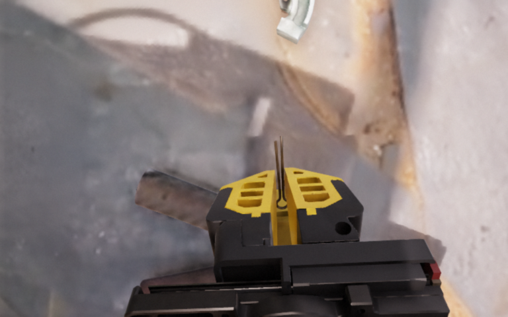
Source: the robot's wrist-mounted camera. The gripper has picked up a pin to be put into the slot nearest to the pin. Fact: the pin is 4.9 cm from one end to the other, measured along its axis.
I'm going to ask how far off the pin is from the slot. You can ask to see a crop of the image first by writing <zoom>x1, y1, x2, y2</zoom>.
<zoom>230, 140, 330, 240</zoom>
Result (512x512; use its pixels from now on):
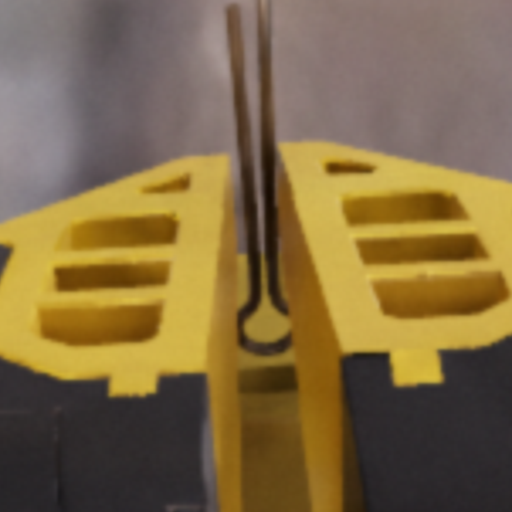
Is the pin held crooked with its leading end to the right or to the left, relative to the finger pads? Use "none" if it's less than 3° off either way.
none
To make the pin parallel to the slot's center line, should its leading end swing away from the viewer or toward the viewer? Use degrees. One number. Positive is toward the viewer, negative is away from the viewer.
9
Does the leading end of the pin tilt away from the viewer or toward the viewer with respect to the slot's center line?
away
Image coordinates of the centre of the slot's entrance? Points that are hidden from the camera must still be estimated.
[285, 378]
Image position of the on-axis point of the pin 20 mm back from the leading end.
[260, 213]
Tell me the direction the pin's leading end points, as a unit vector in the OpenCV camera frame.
[0.09, 0.84, 0.54]
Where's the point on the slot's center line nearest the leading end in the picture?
[284, 355]
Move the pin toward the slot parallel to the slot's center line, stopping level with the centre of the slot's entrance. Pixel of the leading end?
[269, 376]
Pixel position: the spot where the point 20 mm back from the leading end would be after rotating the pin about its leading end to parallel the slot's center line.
[259, 199]
